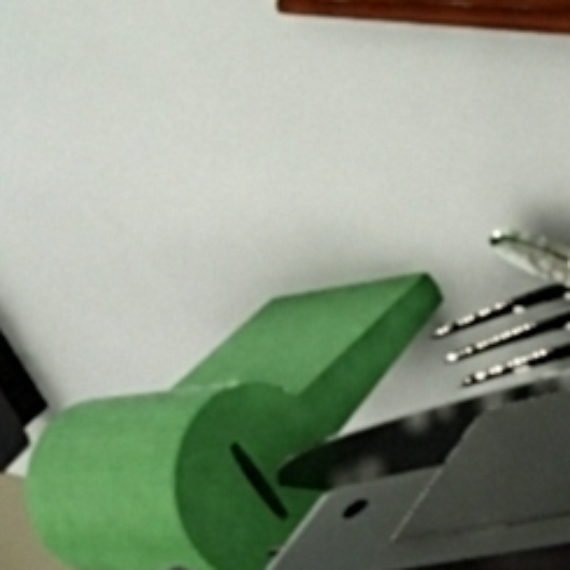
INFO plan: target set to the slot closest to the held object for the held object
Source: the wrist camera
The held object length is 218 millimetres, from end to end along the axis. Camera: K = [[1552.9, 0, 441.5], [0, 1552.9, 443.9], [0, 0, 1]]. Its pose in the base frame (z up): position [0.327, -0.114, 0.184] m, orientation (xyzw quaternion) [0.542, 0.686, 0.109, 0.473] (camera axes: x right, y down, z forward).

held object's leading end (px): [277, 480]
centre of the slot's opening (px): [259, 482]
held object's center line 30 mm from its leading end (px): [399, 456]
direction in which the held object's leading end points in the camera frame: [-0.74, 0.15, 0.65]
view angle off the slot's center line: 36°
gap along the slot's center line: 3.0 mm
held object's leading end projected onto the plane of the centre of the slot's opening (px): [267, 480]

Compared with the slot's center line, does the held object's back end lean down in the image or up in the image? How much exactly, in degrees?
up, 7°

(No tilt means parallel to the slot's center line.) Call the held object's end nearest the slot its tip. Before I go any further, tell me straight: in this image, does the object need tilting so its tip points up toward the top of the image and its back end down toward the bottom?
Yes

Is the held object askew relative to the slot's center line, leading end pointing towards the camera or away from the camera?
towards

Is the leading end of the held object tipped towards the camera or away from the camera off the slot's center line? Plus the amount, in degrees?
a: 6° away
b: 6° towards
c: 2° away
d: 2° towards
b

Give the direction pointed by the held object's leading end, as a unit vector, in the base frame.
[0.57, -0.81, 0.15]

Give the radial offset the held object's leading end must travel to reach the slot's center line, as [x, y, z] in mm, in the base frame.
[-0.9, -0.6, 1.7]

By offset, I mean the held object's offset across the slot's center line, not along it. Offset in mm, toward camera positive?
-1.9 mm

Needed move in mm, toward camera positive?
1.9 mm
